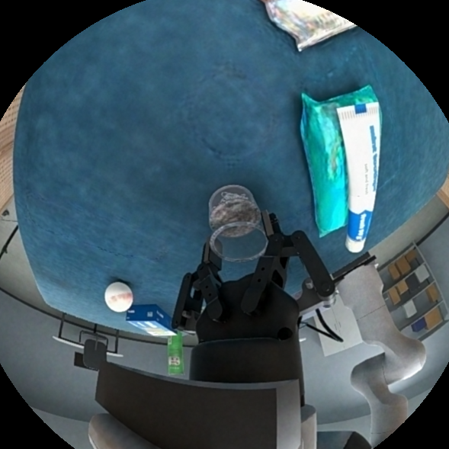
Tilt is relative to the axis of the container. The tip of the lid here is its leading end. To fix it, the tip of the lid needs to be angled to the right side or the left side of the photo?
It needs to be angled to the left side.
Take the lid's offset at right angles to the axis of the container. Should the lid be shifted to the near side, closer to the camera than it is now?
Yes
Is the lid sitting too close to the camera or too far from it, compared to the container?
Too far
